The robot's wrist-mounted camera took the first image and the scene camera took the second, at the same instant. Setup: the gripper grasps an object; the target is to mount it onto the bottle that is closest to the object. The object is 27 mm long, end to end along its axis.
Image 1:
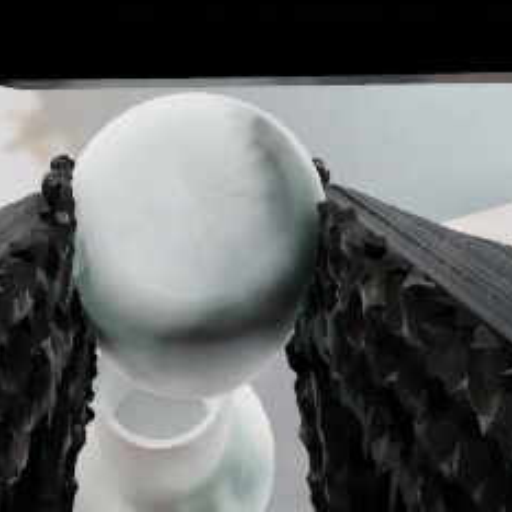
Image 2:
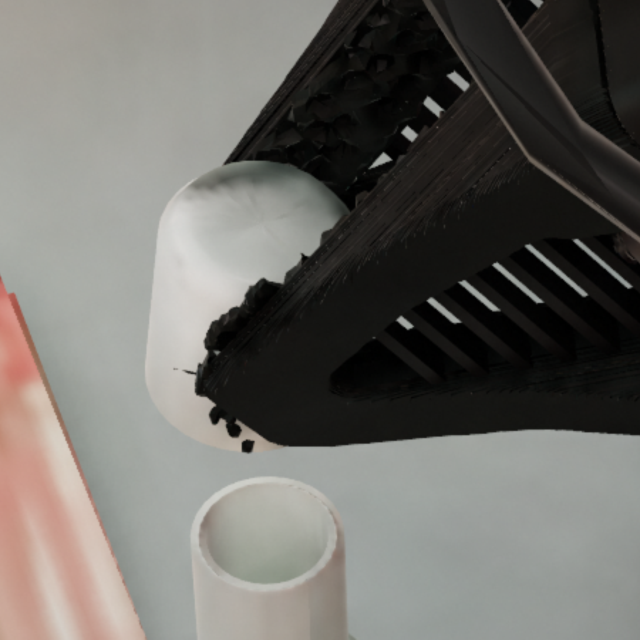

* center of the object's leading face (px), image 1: (192, 285)
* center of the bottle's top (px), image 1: (160, 378)
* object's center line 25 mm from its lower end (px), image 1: (195, 210)
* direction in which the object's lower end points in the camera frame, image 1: [-0.07, 0.50, 0.86]
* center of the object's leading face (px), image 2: (243, 375)
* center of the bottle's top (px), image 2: (267, 536)
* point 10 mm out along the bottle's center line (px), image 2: (264, 484)
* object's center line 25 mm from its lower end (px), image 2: (259, 236)
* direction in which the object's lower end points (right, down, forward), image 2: [-0.03, 0.66, 0.75]
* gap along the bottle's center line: 27 mm
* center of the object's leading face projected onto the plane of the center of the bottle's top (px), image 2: (251, 516)
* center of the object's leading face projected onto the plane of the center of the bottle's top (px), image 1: (187, 363)
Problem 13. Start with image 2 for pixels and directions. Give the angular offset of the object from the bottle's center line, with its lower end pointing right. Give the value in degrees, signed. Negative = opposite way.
-6.3
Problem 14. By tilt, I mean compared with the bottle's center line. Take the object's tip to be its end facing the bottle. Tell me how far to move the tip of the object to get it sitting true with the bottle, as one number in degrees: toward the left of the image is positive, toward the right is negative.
-6.3°
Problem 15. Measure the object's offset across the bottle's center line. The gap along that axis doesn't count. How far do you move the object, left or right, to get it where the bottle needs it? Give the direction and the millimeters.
2 mm right
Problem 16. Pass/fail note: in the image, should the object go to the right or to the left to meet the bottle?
To the right
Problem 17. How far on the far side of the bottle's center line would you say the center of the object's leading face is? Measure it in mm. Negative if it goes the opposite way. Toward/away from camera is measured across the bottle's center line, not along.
3
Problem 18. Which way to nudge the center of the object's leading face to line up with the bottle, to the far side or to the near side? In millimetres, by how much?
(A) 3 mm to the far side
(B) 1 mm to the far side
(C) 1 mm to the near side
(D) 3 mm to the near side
D
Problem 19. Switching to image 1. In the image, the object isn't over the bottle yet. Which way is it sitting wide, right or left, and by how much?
Right, 3 mm
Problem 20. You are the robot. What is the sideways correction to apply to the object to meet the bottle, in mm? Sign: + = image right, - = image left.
-3 mm
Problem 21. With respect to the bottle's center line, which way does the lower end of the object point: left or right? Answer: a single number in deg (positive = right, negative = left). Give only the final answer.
0.4
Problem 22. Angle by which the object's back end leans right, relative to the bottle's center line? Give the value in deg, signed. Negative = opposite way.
-0.4
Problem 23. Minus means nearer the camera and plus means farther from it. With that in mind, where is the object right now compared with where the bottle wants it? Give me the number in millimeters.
+2 mm
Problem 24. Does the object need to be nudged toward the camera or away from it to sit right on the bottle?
Toward it
